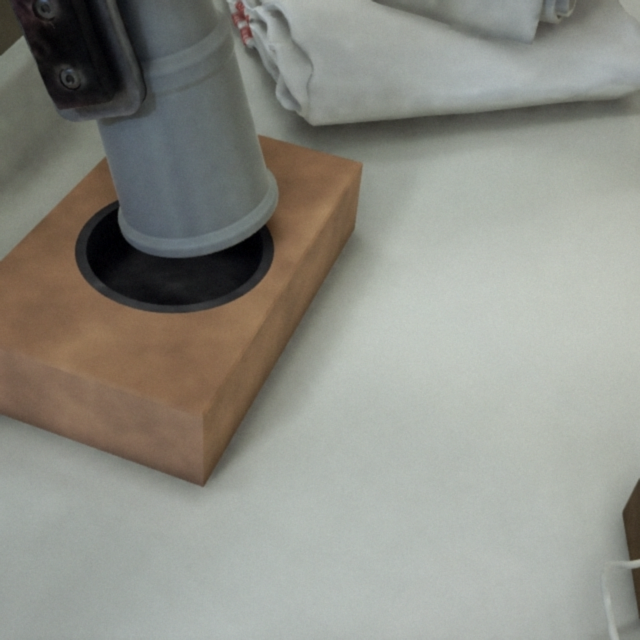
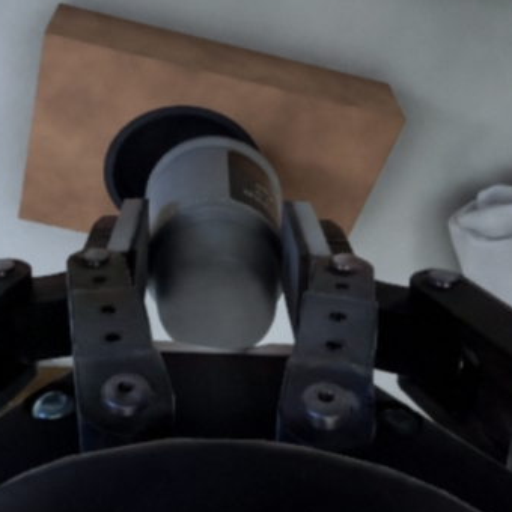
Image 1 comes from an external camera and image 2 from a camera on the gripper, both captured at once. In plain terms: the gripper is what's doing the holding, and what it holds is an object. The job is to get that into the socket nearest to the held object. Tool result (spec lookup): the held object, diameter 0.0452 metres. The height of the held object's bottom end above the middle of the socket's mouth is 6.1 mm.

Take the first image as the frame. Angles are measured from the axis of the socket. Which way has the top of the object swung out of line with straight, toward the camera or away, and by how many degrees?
Away from the camera, 3°
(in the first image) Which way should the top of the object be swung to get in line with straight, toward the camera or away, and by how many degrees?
Toward the camera, 3°
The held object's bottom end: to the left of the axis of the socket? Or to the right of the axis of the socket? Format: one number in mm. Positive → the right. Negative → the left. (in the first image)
6.8
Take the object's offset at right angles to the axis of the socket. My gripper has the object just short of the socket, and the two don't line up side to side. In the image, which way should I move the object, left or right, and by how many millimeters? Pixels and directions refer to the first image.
Left, 6.8 mm
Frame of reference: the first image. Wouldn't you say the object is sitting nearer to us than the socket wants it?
No
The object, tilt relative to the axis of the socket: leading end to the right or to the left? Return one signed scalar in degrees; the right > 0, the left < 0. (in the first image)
13
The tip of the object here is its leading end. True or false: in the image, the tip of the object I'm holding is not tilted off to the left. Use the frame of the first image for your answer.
True
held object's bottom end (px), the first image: (199,209)
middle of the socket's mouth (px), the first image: (175,246)
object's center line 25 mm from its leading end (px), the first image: (178,131)
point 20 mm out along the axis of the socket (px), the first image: (174,186)
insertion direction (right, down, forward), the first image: [-0.08, 0.73, 0.68]
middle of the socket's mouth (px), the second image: (183,176)
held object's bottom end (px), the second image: (212,199)
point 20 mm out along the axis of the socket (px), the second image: (181,211)
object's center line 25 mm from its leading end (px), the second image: (213,230)
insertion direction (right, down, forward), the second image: [0.04, -0.57, 0.82]
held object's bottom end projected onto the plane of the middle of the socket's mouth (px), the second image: (212,188)
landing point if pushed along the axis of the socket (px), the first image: (200,226)
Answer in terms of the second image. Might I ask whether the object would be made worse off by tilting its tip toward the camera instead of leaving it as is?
No
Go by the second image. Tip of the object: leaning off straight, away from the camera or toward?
Away
